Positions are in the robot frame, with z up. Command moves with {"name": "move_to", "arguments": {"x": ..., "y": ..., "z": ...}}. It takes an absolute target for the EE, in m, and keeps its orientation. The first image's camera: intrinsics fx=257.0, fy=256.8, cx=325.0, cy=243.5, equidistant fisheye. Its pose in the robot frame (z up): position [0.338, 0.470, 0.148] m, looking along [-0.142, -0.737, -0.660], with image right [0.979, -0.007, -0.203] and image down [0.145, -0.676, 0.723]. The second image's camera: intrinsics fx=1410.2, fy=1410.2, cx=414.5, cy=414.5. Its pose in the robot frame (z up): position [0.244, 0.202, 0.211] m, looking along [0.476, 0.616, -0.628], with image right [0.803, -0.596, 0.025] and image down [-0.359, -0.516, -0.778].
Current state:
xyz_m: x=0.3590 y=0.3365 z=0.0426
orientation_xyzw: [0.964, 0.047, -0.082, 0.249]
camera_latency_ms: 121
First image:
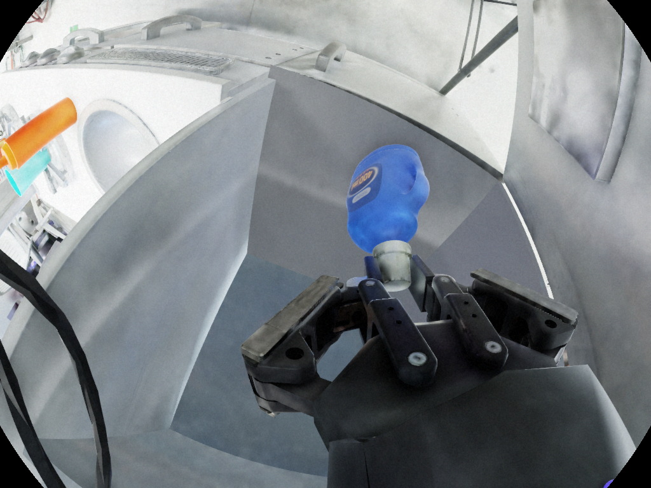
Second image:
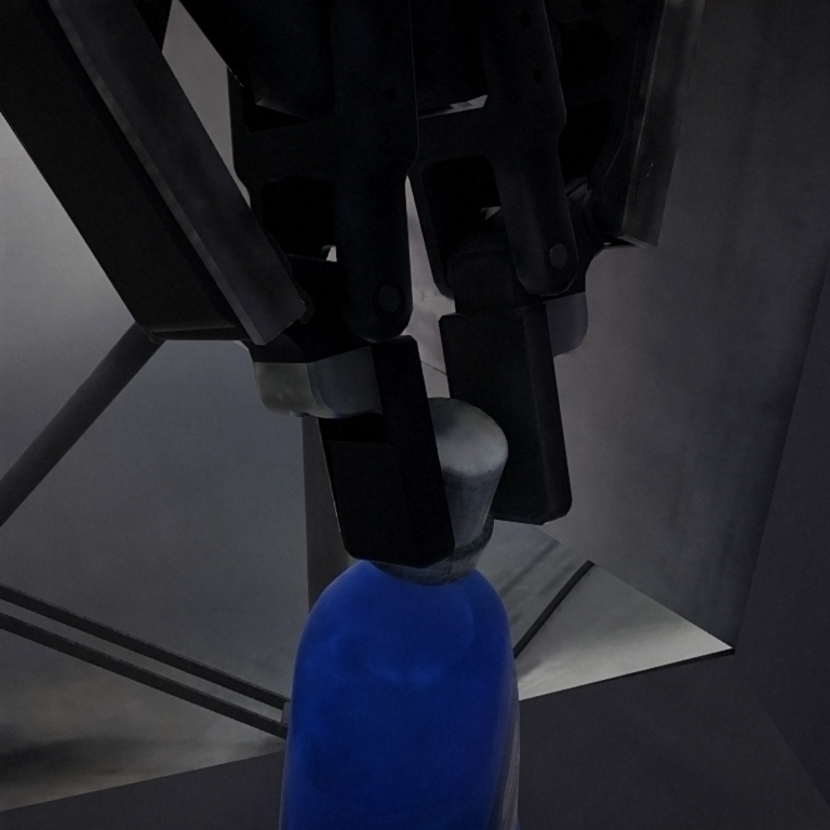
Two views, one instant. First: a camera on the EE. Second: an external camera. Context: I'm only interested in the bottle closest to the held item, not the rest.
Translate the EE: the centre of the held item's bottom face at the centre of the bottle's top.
{"name": "move_to", "arguments": {"x": 0.3540, "y": 0.3317, "z": 0.0350}}

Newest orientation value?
[0.964, 0.047, -0.082, 0.249]
